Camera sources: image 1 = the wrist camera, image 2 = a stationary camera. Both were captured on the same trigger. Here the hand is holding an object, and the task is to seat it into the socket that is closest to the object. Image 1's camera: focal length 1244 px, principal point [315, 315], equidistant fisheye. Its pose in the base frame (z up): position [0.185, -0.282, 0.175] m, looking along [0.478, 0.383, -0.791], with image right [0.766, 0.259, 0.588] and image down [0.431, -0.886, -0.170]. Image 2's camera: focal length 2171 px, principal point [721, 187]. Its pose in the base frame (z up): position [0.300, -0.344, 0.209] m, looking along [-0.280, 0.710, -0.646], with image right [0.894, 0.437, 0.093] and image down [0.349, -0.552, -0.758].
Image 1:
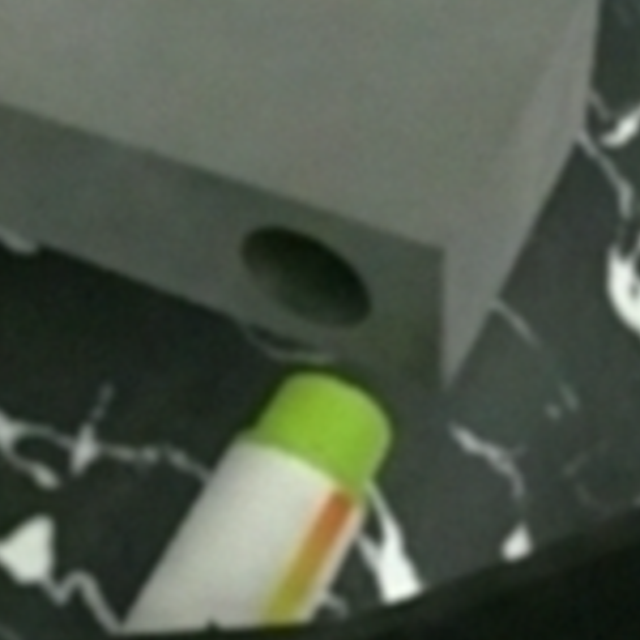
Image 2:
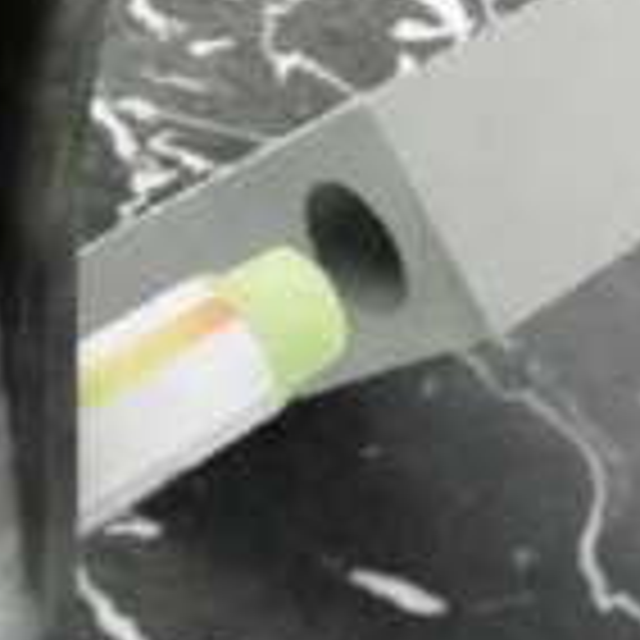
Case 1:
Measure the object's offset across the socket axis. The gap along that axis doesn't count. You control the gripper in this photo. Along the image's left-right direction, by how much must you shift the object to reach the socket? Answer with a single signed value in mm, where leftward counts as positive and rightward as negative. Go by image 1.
+7 mm
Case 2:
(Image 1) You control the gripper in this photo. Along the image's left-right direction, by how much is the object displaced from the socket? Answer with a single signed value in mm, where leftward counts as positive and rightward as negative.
-7 mm
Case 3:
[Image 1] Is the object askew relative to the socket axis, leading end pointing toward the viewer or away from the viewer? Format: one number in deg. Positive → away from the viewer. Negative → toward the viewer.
0
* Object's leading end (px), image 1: [338, 409]
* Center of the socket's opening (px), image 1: [304, 278]
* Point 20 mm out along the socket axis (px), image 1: [178, 479]
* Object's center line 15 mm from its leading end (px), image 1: [243, 576]
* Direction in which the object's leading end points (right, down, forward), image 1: [0.45, -0.74, 0.50]
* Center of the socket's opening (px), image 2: [355, 250]
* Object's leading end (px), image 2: [308, 300]
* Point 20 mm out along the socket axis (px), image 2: [139, 380]
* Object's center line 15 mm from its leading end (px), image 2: [133, 406]
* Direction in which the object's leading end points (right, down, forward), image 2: [0.66, -0.43, 0.62]
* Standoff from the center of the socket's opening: 0.009 m
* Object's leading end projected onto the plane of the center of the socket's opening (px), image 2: [408, 240]
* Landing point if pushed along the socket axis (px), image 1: [392, 316]
